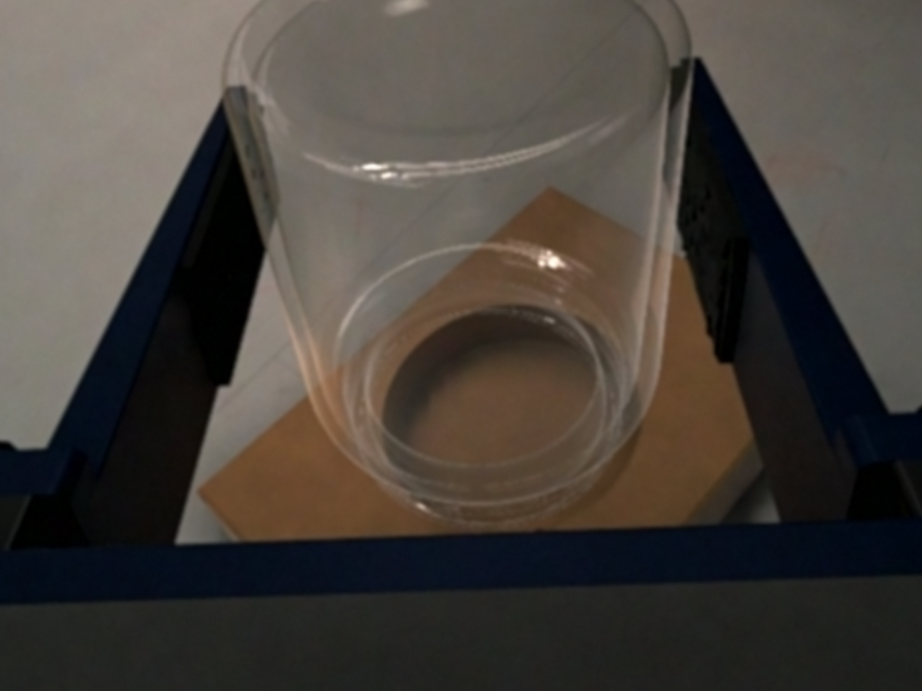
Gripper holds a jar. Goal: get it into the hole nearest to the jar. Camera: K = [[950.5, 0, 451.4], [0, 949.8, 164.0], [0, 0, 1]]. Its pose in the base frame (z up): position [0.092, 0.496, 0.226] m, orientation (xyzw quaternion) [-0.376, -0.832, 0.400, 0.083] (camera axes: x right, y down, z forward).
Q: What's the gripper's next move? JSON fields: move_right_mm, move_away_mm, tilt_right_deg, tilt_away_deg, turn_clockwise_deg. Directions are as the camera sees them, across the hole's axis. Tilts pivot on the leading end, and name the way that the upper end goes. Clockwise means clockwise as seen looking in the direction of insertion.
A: {"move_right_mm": 5.2, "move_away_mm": 11.6, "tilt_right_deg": -5, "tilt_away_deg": -1, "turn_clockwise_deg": 0}

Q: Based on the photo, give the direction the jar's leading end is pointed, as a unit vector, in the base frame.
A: [0.09, -0.04, -1.00]

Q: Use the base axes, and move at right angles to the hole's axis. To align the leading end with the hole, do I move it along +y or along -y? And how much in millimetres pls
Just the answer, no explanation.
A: 6.4 mm -y

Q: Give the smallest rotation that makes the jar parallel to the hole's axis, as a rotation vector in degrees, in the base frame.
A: [2, 5, 0]
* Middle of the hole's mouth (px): [509, 407]
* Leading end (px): [486, 407]
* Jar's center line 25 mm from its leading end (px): [480, 336]
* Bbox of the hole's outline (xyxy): [381, 305, 640, 532]
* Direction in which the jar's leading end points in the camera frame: [0.07, 0.76, 0.65]
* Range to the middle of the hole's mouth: 24.8 cm
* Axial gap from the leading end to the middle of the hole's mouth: 19.7 mm
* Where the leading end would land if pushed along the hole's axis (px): [497, 452]
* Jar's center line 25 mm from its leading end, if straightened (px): [470, 341]
